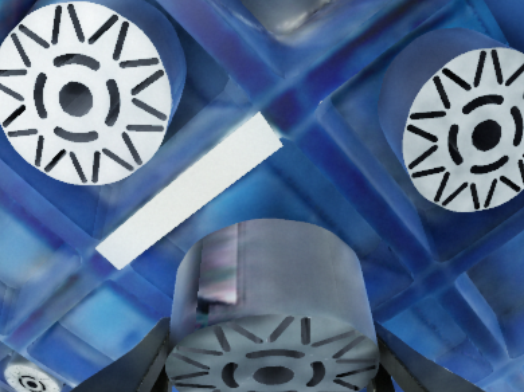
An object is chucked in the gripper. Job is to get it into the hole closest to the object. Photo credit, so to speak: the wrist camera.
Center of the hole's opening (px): (277, 275)
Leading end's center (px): (269, 286)
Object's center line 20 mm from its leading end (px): (271, 327)
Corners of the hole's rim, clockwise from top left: (126, 264), (286, 133), (419, 280), (271, 368)
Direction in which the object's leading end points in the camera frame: [-0.04, -0.63, 0.77]
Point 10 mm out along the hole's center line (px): (278, 289)
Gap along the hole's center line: 2.95 cm
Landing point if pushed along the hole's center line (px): (267, 243)
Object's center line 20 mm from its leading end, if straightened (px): (271, 322)
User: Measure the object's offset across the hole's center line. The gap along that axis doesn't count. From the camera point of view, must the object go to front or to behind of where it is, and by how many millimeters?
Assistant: To behind, 19.7 mm
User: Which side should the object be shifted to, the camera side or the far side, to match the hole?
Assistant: The far side, 19.7 mm.
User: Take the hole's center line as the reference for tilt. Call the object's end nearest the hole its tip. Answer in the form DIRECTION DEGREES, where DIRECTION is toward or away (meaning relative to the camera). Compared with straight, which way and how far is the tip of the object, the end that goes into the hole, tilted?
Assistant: toward 8
